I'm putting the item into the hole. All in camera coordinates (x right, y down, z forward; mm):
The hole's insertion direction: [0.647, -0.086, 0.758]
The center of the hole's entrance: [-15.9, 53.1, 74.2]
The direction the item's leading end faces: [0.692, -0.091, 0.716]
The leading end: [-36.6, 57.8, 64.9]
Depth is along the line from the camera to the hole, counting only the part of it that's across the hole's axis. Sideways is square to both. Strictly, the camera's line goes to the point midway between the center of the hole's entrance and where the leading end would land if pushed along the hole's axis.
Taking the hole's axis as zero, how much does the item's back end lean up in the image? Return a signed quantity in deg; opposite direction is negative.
2
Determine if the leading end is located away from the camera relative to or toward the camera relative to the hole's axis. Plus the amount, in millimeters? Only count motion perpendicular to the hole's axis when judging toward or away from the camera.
away, 9 mm
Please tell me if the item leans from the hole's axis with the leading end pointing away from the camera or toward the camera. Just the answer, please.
toward
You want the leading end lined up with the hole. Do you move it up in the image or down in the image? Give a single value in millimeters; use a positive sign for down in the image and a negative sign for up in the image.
4
